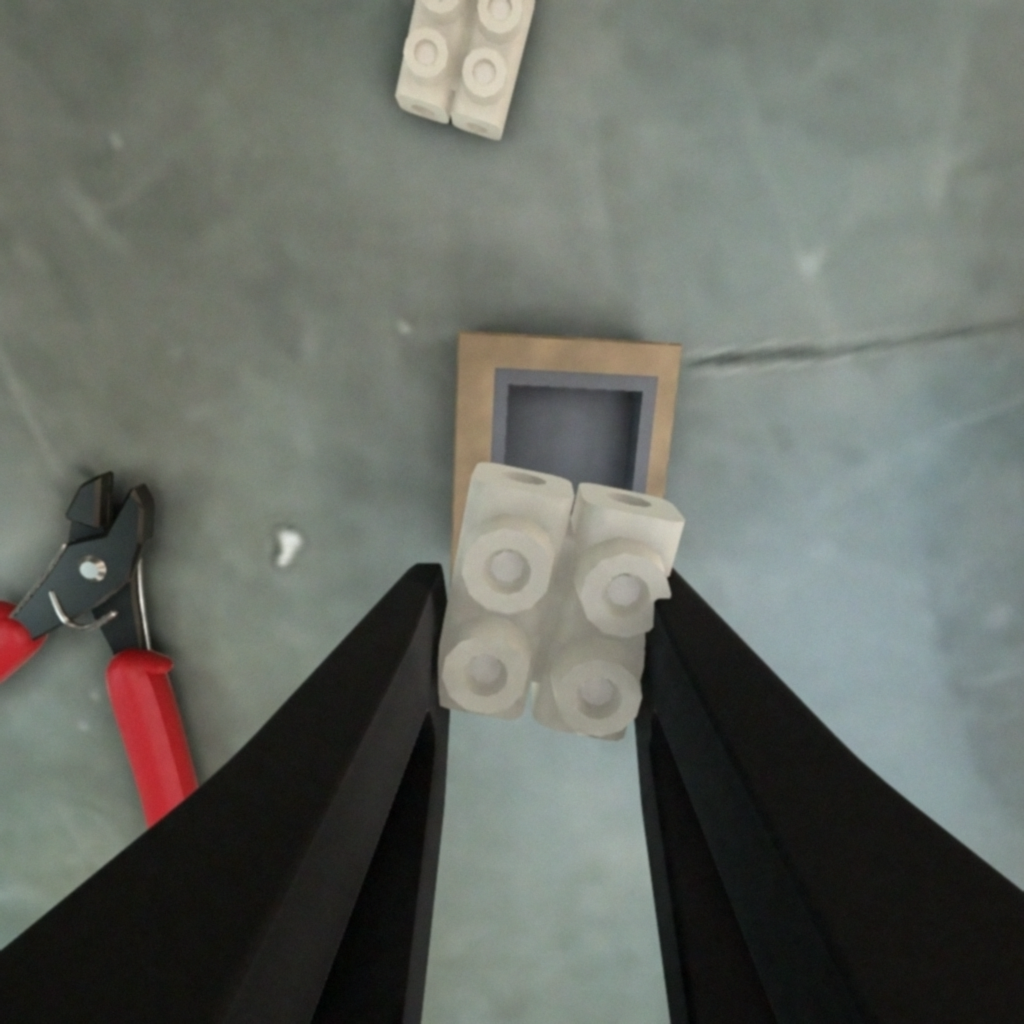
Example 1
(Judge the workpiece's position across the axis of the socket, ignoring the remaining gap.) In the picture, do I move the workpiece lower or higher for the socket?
Move it higher in the picture.

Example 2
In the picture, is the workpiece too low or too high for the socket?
It's too low in the picture.

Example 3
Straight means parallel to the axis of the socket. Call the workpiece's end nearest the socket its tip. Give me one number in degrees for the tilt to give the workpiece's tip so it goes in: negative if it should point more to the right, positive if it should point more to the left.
+3°

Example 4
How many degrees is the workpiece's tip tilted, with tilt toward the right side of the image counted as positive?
3°

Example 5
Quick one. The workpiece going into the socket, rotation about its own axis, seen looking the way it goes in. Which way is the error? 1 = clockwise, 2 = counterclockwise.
1

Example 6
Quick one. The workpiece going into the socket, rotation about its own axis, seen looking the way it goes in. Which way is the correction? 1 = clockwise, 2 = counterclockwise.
2

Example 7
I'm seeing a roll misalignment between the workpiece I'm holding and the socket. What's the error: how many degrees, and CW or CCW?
8° CW

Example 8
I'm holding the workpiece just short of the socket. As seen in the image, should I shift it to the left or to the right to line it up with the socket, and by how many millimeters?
To the right, 7 mm
